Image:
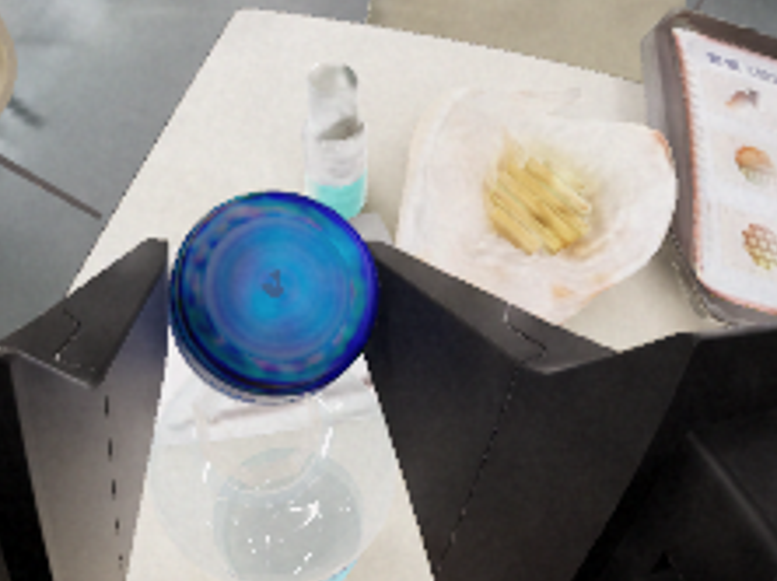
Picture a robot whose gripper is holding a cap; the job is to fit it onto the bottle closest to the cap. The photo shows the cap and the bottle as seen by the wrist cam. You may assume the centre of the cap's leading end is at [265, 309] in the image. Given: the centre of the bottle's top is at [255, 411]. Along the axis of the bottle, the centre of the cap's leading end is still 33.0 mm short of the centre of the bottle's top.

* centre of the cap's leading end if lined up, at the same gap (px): [236, 349]
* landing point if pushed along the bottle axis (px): [278, 379]
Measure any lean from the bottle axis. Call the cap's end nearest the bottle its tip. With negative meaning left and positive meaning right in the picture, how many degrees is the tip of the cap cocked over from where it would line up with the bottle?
-8°
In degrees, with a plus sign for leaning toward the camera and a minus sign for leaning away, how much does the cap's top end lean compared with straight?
+17°
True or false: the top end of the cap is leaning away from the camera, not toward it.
False
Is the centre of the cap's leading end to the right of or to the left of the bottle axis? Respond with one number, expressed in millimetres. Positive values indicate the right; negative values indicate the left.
6.3
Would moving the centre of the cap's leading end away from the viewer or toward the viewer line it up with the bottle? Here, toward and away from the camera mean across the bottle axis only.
toward
